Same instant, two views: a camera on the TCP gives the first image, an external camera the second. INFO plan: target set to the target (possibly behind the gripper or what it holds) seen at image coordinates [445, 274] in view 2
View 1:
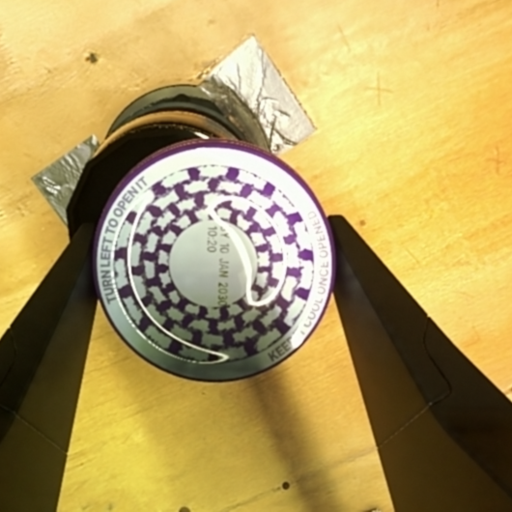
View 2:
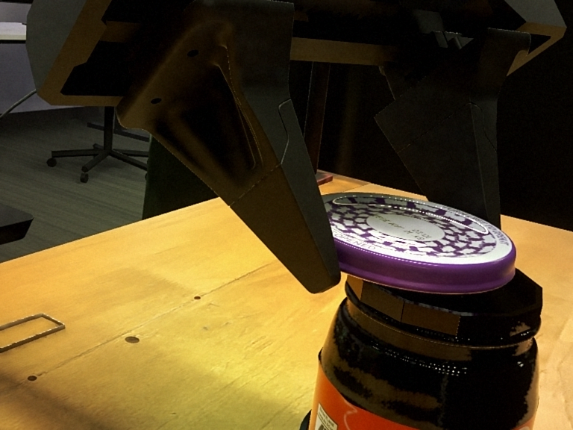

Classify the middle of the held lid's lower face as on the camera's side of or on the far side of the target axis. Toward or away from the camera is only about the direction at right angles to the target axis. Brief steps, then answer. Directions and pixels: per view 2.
View 2: leading end at [401, 247], target at [445, 274]
View 1: leading end at [212, 255], target at [163, 225]
Let g be the gap along the axis, d the offset away from view 2's camera, and s the offset to the right in view 2
s ≈ -14.6 mm
In view 2 it looks 5.4 mm out along the axis: 0.94 g + 0.34 d + 0.01 s = 5.4
In view 1 it looks 3.3 mm out along the axis: 0.27 g + 0.84 d - 0.47 s = 3.3
Solving: g = 8.4 mm, d = -6.9 mm
So: Camera's side
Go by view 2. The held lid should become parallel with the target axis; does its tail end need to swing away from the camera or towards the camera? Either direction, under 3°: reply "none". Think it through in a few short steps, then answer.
Leading end at [401, 247]
10 mm back along its center line: [407, 216]
If it were straight, that would be at [406, 216]
The difference has a component of 0.1 px towards the camera
At about 0.9 px/mm, that's 0.1 / 0.9 = 0.1 mm
Its tail end leans asin(0.1 / 10) = 1° that way, so its leading end points away from the camera
So: none
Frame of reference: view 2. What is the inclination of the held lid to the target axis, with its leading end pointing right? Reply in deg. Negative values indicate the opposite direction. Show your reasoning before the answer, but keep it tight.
Leading end at [401, 247]
10 mm back along its center line: [407, 216]
If it were straight, that would be at [406, 216]
The difference has a component of 0.8 px right
At about 3.36 px/mm, that's 0.8 / 3.36 = 0.2 mm
Its tail end leans asin(0.2 / 10) = 1° that way, so its leading end points left
So: -1
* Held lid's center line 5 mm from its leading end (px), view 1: [213, 261]
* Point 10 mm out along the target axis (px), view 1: [160, 235]
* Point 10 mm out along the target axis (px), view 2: [451, 244]
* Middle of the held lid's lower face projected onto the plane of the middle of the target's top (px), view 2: [397, 273]
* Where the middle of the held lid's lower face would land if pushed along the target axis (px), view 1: [212, 246]
